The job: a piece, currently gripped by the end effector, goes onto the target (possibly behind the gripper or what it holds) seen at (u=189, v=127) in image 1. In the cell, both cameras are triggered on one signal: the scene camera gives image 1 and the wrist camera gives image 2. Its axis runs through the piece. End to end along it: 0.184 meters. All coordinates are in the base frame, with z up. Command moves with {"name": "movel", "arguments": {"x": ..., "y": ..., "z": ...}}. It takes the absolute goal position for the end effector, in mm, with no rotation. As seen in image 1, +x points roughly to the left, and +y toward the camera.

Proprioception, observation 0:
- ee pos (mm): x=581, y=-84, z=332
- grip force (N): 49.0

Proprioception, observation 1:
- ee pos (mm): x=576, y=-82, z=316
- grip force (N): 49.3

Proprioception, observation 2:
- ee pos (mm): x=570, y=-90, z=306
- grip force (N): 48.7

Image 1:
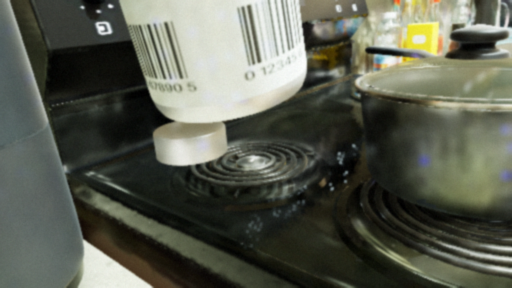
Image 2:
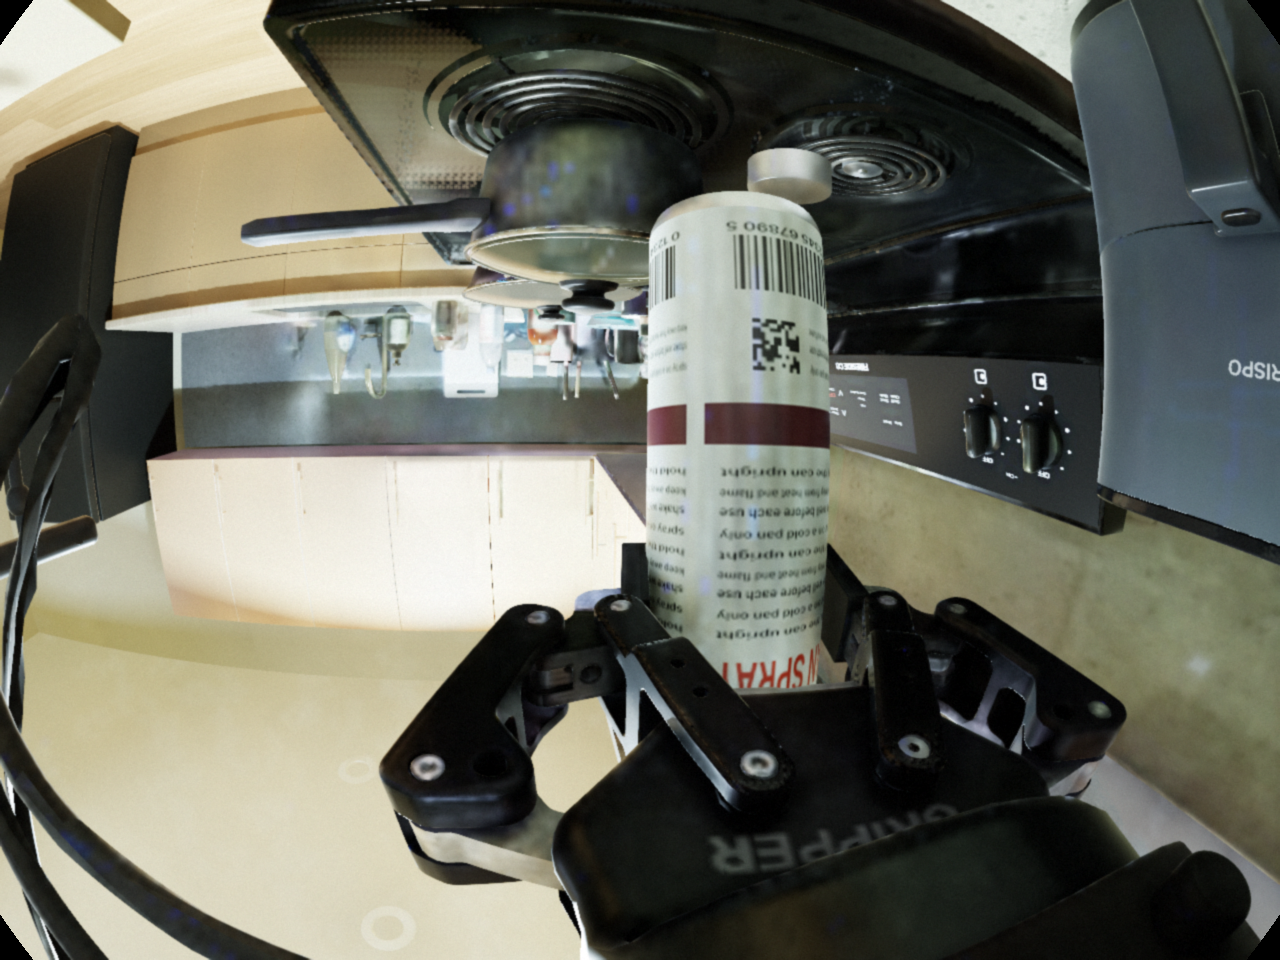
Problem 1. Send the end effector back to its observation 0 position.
{"name": "movel", "arguments": {"x": 581, "y": -84, "z": 332}}

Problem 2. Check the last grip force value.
48.7 N
